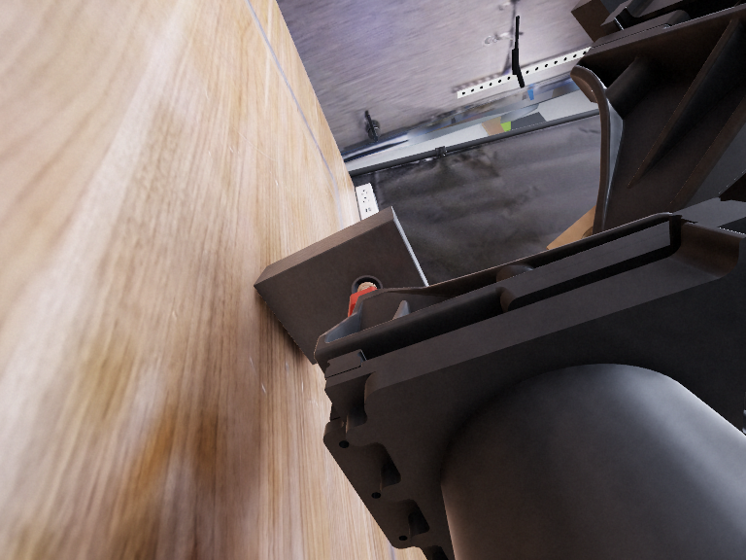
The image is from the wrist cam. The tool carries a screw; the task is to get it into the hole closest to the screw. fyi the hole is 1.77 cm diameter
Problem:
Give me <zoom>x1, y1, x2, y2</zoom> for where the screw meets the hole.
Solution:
<zoom>320, 230, 420, 330</zoom>
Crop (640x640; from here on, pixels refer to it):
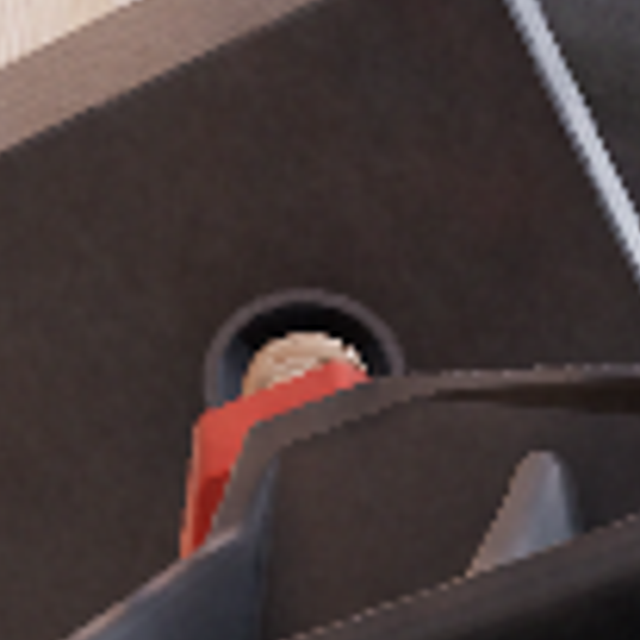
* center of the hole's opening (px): (304, 381)
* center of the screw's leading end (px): (304, 386)
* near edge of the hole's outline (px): (307, 302)
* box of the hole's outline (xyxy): [217, 302, 392, 458]
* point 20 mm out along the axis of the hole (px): (301, 485)
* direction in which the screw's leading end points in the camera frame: [-0.08, -0.40, 0.91]
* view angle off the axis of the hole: 29°
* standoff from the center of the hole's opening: 7 mm
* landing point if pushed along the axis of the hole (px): (305, 353)

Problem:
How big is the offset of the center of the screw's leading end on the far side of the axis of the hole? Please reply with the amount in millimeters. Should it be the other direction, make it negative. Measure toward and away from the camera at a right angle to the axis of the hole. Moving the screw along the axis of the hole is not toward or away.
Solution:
-3
